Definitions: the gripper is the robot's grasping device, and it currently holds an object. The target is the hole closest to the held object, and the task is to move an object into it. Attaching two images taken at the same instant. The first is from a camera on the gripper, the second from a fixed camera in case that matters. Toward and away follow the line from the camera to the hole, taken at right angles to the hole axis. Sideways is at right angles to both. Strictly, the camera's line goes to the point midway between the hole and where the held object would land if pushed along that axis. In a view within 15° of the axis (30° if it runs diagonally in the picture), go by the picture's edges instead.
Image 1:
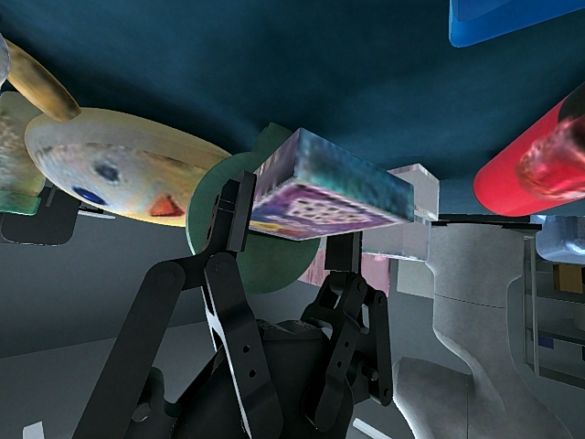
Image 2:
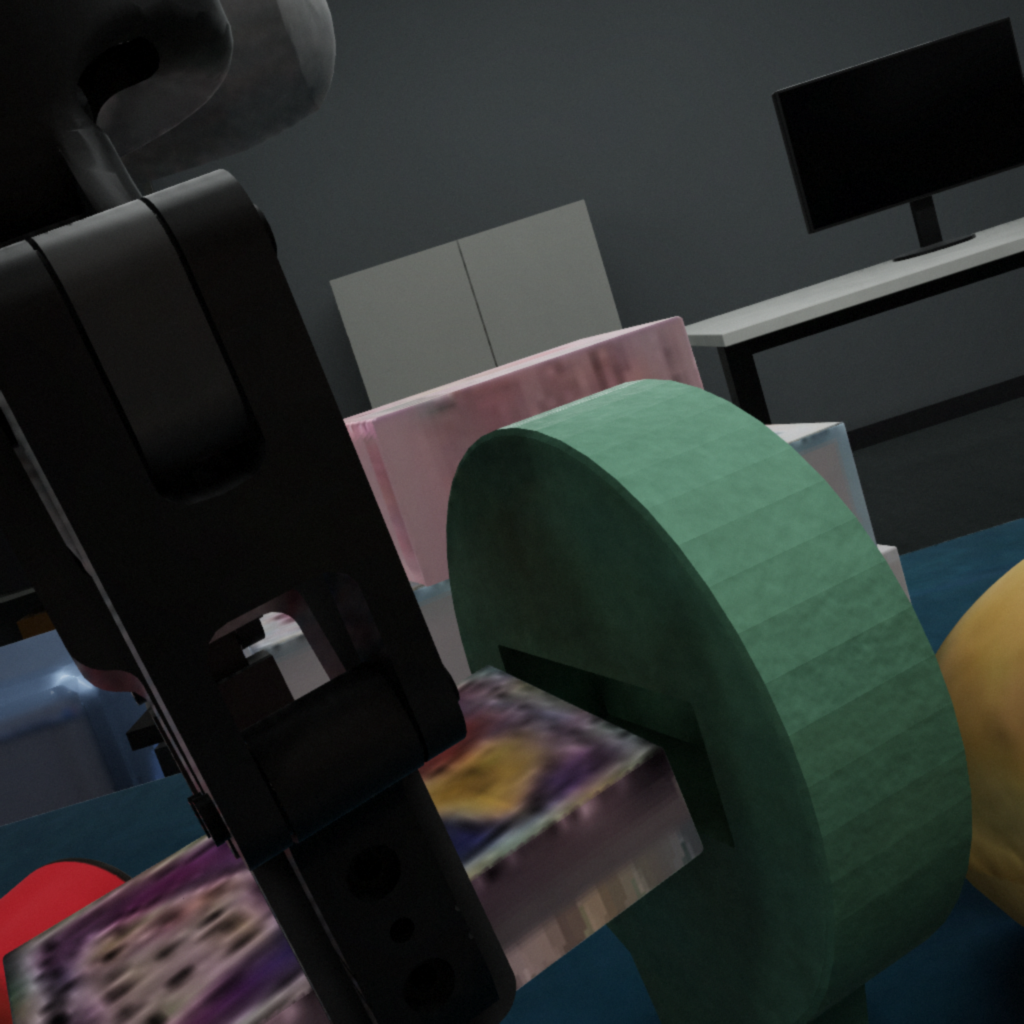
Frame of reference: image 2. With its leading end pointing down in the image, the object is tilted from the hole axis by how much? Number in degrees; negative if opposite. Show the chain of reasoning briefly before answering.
Leading end at [586, 741]
50 mm back along its center line: [325, 913]
If it were straight, that would be at [312, 882]
The difference has a component of 33.8 px down in the image
At about 6.79 px/mm, that's 33.8 / 6.79 = 5.0 mm
Its tail end leans asin(5.0 / 50) = 6° that way, so its leading end points up in the image
=> -6
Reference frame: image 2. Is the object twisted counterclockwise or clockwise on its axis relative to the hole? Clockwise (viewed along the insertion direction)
Clockwise
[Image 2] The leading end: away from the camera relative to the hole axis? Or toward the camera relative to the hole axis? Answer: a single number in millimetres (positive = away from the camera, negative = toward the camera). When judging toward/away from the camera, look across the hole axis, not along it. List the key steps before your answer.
Image 2: leading end at [586, 741], hole at [598, 731]
Image 1: leading end at [265, 221], hole at [266, 221]
Let g be the gap along the axis, d the offset away from image 2's camera, and s the offset downward in image 2
s ≈ 0.5 mm
In image 2 it looks 2.7 mm out along the axis: 0.92 g + 0.39 d = 2.7
In image 1 it looks -0.8 mm out along the axis: 0.39 g + 0.92 d - 0.07 s = -0.8
Solving: g = 4.0 mm, d = -2.5 mm
=> -2.5
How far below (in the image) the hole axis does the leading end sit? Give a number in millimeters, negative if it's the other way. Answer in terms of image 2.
0.5
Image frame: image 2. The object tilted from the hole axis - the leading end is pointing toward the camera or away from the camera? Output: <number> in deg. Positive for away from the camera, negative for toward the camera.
-3
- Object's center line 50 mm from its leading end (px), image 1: [302, 206]
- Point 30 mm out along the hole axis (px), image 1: [284, 219]
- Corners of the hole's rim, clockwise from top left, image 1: [225, 195], [304, 215], [300, 243], [219, 228]
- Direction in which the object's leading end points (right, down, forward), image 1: [-0.52, 0.17, 0.84]
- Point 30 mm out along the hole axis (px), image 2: [446, 809]
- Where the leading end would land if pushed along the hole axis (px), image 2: [605, 731]
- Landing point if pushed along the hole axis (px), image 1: [263, 221]
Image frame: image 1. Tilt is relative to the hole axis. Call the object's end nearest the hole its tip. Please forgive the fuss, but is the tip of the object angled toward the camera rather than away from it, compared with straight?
Yes
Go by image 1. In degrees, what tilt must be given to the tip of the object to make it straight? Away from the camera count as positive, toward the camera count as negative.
+3°
